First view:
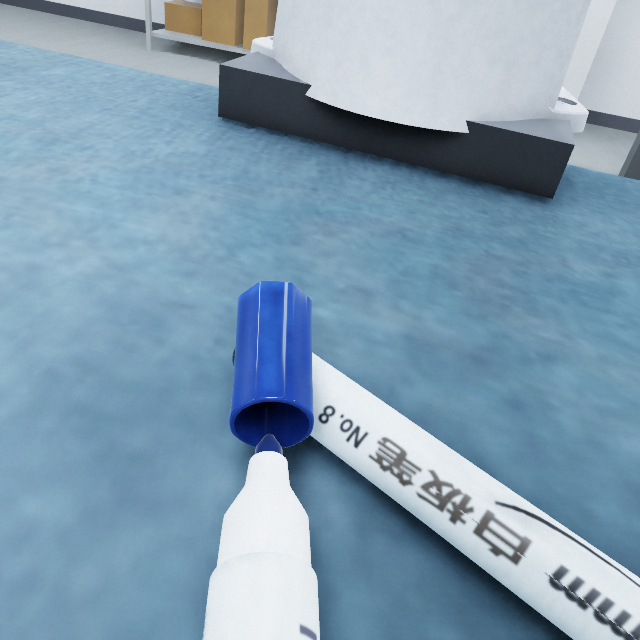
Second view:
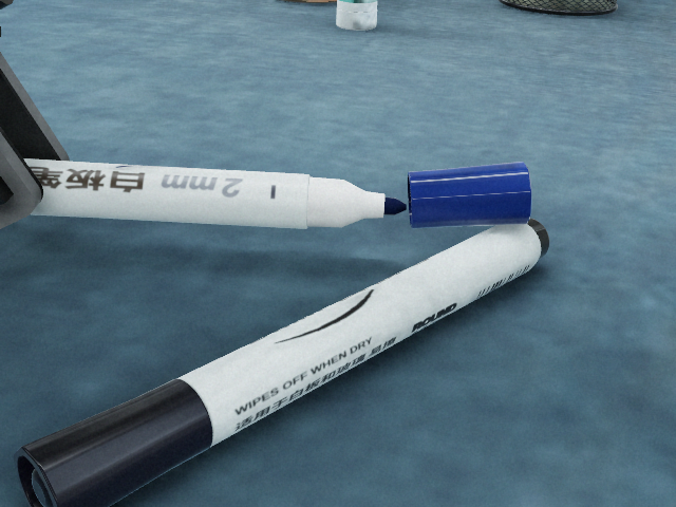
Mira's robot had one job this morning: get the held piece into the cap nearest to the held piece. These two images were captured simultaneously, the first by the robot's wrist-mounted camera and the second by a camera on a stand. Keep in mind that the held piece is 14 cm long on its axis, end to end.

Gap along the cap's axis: 0.0010 m
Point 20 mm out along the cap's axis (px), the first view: [269, 536]
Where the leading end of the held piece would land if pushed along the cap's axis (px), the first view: [269, 432]
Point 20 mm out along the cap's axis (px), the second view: [334, 205]
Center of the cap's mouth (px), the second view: [409, 200]
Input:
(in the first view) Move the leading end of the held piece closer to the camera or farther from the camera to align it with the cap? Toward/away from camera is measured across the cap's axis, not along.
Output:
Closer
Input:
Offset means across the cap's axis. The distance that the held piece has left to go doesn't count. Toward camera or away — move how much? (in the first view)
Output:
2.0 mm toward the camera.
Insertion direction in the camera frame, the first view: [-0.04, -0.68, 0.73]
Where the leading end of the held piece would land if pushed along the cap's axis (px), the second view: [409, 206]
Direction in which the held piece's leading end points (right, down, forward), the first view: [-0.05, -0.58, 0.81]
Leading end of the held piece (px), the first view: [269, 436]
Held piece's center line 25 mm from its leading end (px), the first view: [264, 573]
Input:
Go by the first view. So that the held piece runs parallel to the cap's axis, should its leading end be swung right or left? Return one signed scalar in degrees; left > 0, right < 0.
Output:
0
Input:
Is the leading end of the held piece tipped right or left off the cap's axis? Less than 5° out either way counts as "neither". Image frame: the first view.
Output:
neither
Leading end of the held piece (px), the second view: [406, 207]
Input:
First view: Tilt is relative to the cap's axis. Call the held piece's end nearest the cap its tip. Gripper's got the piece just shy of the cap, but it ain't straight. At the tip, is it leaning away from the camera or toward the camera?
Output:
Away
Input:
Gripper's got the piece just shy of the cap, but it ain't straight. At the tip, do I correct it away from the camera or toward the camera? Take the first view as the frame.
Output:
Toward
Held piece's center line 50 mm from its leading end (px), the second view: [218, 197]
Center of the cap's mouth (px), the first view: [271, 425]
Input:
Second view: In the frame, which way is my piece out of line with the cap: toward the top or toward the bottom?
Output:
bottom
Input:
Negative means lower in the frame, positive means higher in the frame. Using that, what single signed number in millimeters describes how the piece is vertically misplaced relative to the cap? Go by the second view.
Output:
-1.7 mm
